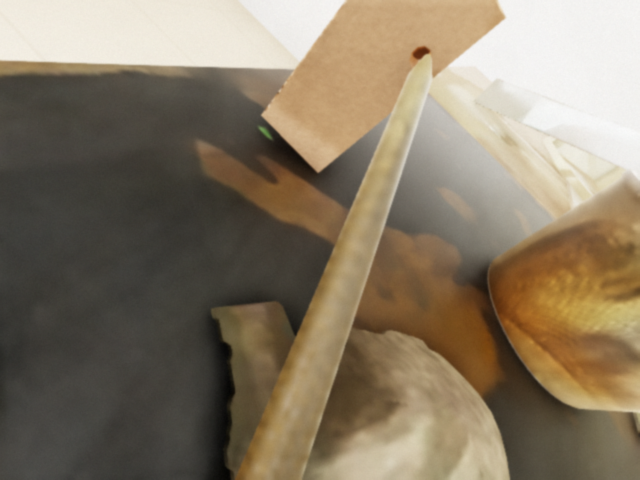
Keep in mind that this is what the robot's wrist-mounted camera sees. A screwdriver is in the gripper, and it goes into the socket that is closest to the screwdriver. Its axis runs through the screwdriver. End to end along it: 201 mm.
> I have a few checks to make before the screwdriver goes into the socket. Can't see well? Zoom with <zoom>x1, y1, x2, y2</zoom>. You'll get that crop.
<zoom>370, 0, 500, 130</zoom>
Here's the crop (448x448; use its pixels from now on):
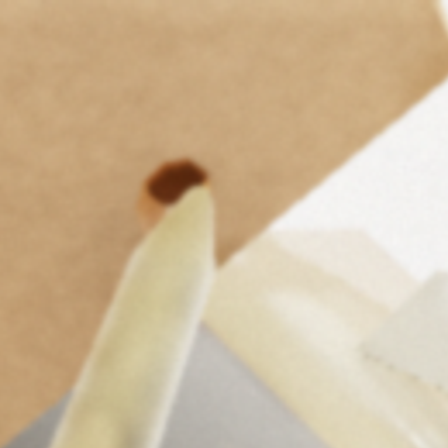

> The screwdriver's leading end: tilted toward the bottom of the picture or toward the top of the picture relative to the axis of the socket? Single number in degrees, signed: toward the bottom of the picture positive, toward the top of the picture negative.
-11.6

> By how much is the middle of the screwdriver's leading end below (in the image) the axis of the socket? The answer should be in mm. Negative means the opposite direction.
-6.1

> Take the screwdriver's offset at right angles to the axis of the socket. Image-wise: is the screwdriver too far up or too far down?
Too far up

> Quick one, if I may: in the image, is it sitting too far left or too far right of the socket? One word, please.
right

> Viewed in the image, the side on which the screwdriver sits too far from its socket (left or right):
Right
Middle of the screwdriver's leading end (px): (197, 199)
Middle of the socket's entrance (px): (173, 203)
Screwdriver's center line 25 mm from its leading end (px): (131, 381)
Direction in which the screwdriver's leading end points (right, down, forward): [0.37, -0.80, 0.48]
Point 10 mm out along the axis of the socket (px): (170, 227)
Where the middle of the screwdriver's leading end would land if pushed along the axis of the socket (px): (201, 129)
